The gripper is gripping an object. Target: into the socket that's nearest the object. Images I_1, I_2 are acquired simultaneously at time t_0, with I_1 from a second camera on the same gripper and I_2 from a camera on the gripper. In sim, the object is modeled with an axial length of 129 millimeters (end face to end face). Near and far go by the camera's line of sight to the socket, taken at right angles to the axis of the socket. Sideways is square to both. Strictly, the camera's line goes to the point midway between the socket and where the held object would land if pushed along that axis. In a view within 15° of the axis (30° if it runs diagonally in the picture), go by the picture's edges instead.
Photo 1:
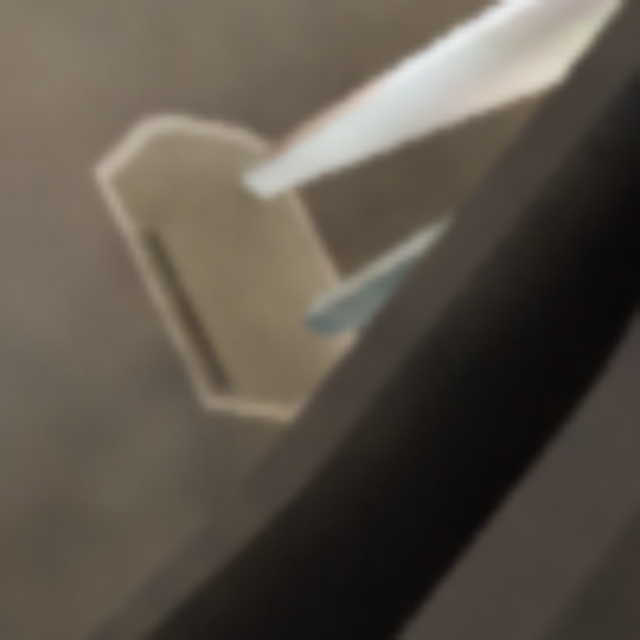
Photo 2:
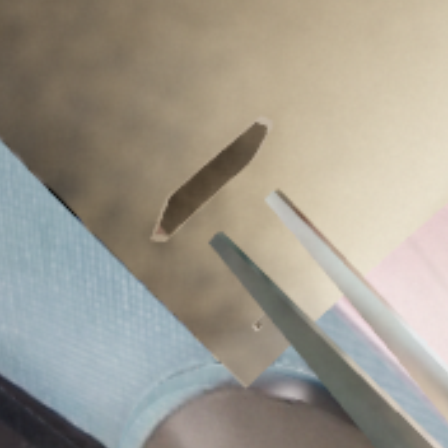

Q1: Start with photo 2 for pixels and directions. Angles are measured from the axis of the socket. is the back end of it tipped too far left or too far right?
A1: left
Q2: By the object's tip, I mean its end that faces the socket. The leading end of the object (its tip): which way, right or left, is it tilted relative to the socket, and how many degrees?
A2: Right, 2°
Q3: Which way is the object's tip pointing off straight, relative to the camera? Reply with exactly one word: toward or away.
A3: away
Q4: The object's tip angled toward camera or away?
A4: away
